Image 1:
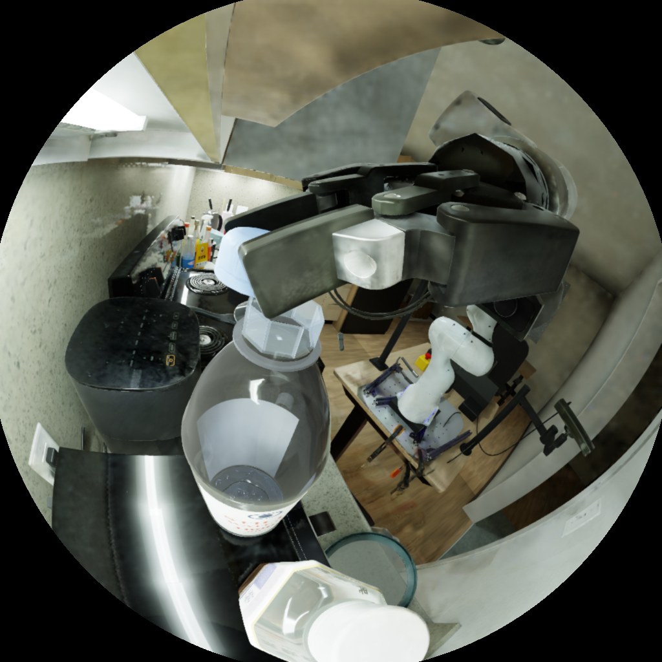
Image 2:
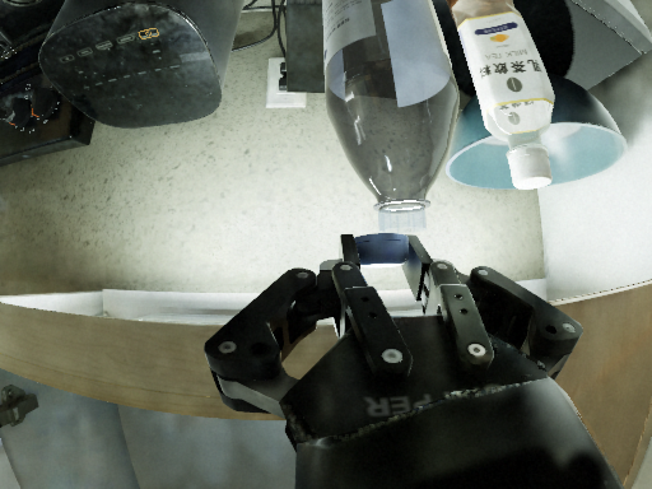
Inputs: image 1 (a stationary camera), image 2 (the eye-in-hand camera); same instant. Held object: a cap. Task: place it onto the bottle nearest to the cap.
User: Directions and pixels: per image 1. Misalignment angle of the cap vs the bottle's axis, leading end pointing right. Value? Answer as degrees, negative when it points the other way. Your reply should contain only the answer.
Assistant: -4.0
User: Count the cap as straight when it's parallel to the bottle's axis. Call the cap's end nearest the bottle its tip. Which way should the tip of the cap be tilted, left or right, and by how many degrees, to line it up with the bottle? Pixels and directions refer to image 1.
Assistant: Right, 4.0 degrees
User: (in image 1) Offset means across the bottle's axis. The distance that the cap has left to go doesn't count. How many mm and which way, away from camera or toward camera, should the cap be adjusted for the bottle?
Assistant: 8.3 mm toward the camera.
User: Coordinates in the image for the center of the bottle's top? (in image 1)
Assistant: x=286, y=304
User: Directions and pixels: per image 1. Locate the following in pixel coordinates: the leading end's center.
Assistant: x=259, y=278
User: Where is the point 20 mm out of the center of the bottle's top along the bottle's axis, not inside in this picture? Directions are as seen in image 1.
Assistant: x=303, y=246
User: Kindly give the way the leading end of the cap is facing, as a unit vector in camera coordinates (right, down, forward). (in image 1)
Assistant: [-0.39, 0.80, 0.45]
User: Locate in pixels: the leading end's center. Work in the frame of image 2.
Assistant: x=379, y=238
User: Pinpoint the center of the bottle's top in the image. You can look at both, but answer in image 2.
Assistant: x=403, y=230
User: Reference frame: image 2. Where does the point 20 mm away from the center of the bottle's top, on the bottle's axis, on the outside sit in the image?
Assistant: x=404, y=267
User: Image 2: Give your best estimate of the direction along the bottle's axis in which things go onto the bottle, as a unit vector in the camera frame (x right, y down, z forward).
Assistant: [-0.02, -1.00, 0.09]
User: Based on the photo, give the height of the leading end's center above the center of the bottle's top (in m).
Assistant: 0.0033 m
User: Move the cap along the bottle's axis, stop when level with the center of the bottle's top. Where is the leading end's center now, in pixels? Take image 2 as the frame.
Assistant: x=379, y=232
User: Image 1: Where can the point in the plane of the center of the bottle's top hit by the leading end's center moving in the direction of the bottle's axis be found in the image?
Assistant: x=257, y=287
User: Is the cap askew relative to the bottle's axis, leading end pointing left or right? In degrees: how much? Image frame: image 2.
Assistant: left, 1.2°
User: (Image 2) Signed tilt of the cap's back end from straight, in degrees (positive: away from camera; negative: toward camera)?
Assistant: -4.1°
